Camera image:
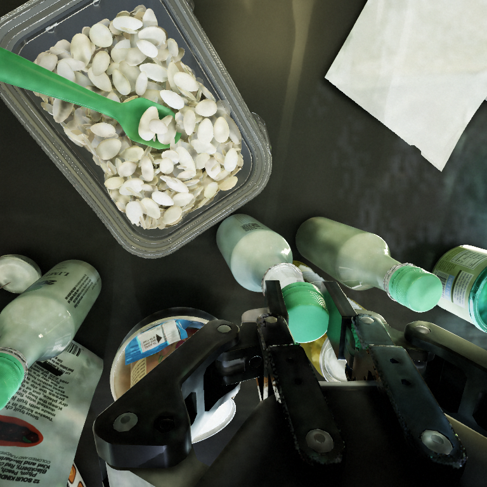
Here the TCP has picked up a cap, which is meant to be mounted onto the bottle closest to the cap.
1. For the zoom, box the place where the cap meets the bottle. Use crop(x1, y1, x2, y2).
crop(260, 240, 360, 340)
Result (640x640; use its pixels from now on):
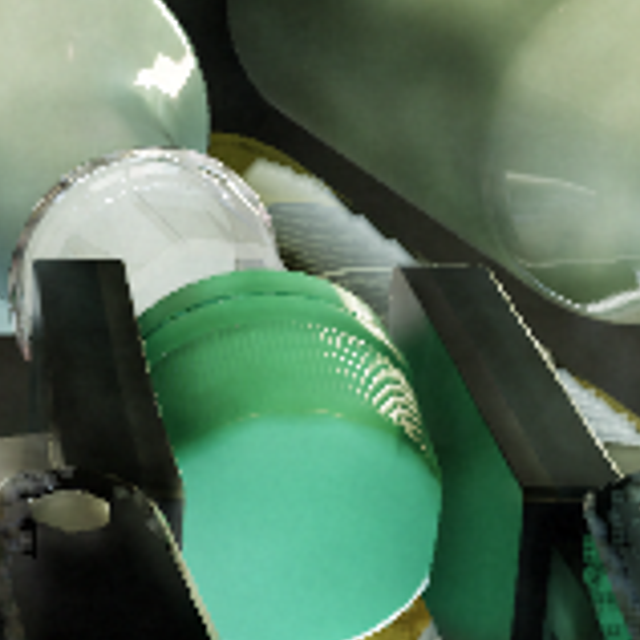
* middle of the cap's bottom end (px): [249, 393]
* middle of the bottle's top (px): [205, 347]
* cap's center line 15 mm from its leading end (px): [279, 514]
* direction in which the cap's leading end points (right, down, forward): [0.00, -0.46, 0.89]
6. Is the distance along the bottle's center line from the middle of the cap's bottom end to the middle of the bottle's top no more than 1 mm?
no
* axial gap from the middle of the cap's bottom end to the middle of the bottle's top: 11 mm
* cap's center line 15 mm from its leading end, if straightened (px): [320, 470]
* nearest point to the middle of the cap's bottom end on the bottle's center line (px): [248, 394]
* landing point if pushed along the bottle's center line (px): [205, 346]
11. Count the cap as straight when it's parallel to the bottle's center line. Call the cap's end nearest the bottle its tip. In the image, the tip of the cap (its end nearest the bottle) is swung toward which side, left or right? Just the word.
right
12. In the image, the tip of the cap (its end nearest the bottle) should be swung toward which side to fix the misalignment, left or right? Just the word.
left
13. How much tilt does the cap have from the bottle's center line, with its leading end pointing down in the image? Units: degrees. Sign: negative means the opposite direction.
-14
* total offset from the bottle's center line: 0 mm
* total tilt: 18°
